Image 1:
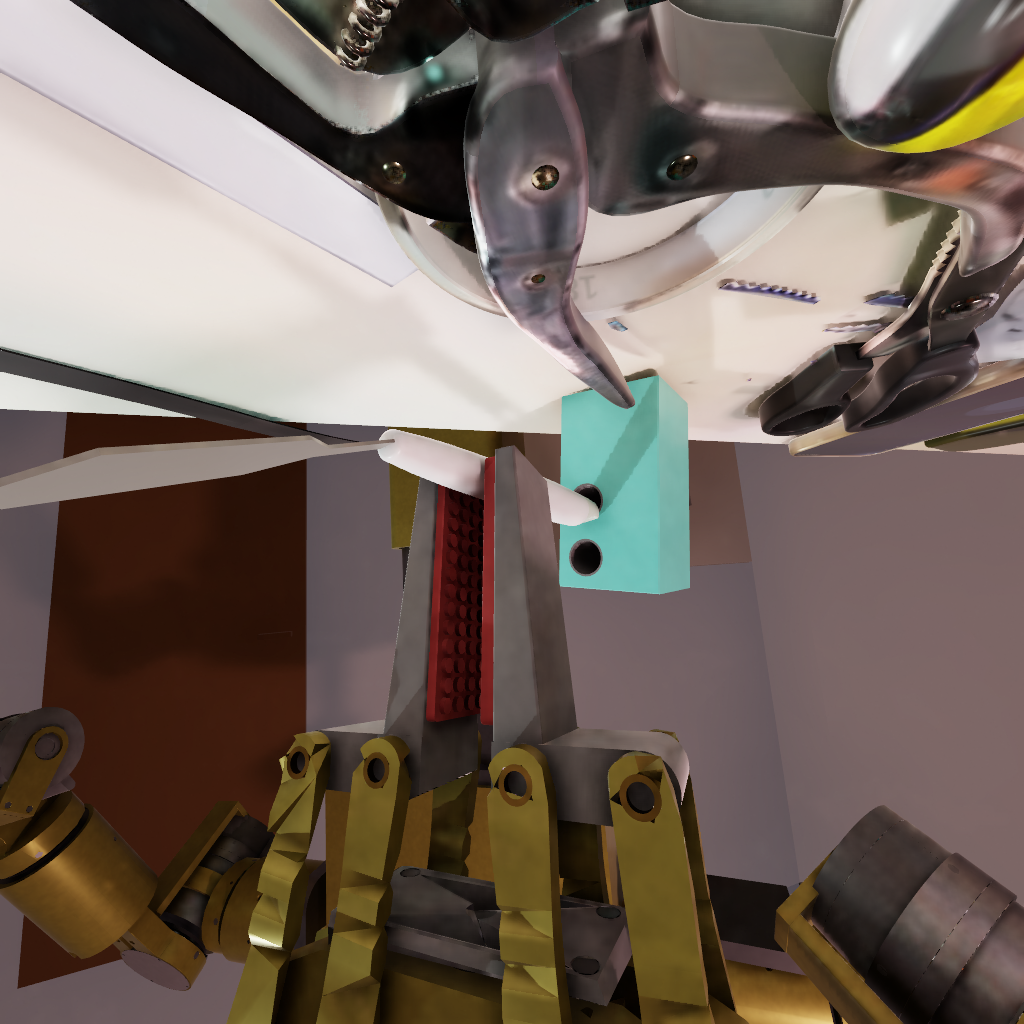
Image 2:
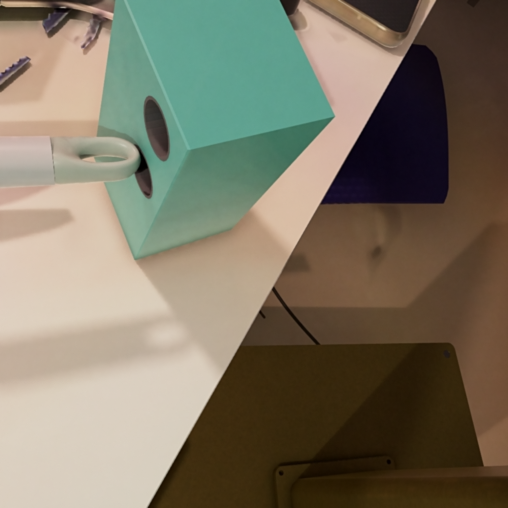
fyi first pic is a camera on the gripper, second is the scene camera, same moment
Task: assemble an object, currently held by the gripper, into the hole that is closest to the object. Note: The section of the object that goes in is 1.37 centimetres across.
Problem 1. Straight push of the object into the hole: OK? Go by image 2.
Not yet. Swing the object's rear end 11° down in the image and 5° toward the camera, pivoting on its leading end. Move the object 4.1 mm down in the image and 5.0 mm away from the camera. Then guide it straight in.
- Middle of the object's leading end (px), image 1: (588, 514)
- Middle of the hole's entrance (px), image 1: (585, 501)
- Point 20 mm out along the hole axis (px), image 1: (564, 497)
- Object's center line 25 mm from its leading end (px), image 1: (572, 509)
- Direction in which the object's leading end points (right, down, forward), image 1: [0.42, 0.09, 0.90]
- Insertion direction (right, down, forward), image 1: [0.60, 0.08, 0.80]
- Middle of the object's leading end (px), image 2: (140, 158)
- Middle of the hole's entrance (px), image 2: (141, 171)
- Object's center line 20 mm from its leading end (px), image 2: (70, 160)
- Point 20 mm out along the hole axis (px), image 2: (77, 187)
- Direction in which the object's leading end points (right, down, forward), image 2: [0.92, -0.10, 0.39]
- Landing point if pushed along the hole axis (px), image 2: (142, 157)
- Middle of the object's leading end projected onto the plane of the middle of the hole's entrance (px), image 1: (589, 514)
